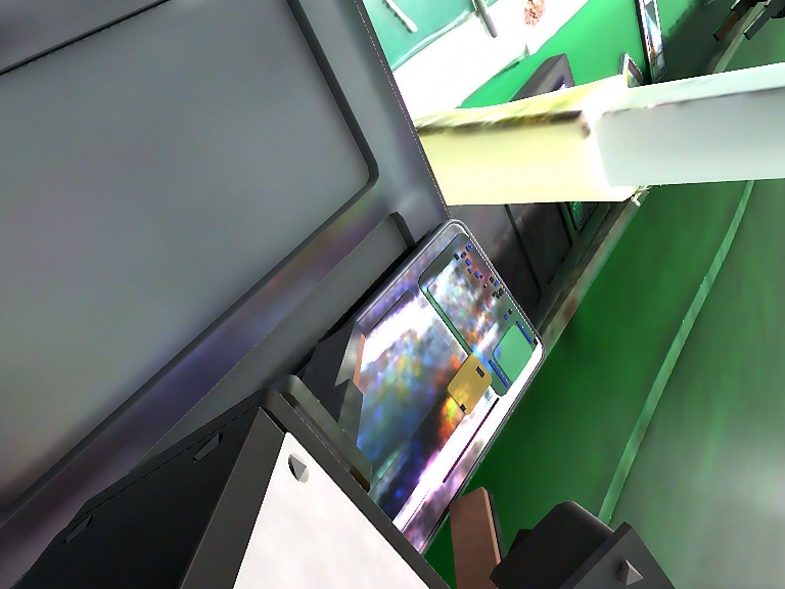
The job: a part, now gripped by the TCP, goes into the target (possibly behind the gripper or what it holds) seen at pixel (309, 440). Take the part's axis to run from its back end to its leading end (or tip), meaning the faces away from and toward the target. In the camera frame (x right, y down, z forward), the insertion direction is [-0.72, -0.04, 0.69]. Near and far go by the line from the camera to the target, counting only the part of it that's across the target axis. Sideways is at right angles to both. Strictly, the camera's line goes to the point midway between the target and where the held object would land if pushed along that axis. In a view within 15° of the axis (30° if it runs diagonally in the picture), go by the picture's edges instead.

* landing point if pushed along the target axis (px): (363, 419)

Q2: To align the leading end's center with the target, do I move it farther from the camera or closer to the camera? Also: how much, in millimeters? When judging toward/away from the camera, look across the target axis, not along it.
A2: 23 mm closer
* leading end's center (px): (386, 425)

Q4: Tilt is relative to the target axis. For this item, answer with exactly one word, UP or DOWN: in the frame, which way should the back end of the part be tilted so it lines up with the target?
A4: DOWN

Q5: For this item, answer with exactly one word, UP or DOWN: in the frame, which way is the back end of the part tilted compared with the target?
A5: UP
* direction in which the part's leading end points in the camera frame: [-0.58, 0.14, 0.80]
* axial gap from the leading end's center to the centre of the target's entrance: 13 mm
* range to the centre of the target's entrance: 20.9 cm

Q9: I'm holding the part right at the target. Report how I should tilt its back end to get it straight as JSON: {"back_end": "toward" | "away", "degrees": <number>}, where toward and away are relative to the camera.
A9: {"back_end": "away", "degrees": 13}

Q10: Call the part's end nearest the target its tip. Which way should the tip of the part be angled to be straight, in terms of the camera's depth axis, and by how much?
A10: Toward the camera, 13°
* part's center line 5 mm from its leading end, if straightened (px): (396, 428)
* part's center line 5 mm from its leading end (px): (394, 426)

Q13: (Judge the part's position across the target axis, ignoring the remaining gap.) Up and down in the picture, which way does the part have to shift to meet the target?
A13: Down
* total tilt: 15°
